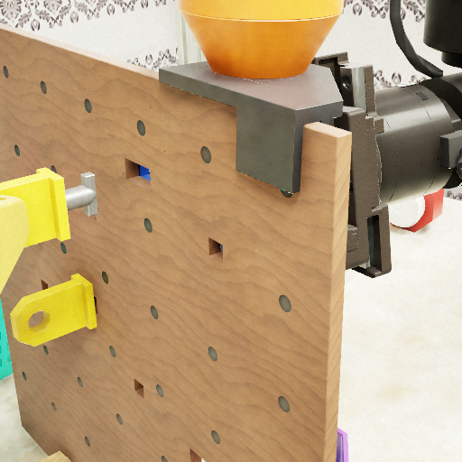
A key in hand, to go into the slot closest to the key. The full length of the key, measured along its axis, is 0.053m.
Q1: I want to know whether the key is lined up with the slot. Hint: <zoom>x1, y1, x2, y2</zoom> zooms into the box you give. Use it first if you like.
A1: <zoom>0, 90, 210, 300</zoom>
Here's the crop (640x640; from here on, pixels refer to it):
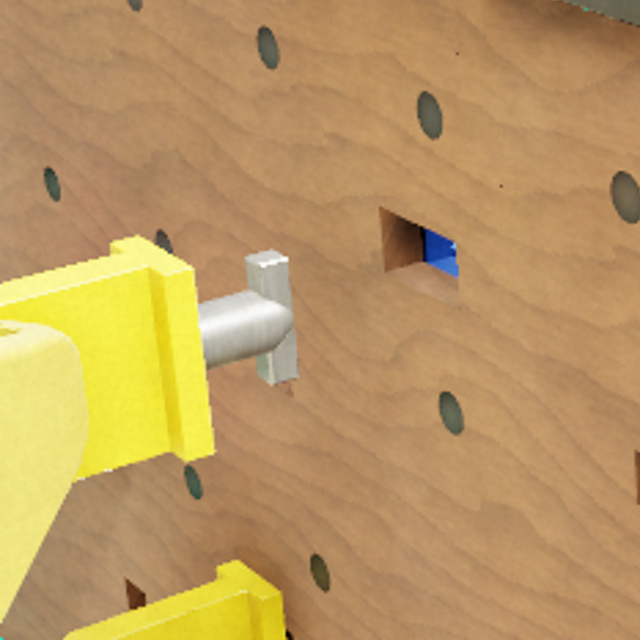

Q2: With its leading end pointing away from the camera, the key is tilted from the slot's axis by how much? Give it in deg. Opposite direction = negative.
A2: -1
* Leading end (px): (286, 313)
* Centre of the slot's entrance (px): (419, 257)
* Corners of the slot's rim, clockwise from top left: (379, 206), (456, 243), (460, 309), (385, 271)
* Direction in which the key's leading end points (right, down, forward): [0.79, -0.27, 0.55]
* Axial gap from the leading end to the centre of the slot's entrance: 20 mm
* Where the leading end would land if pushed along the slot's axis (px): (420, 275)
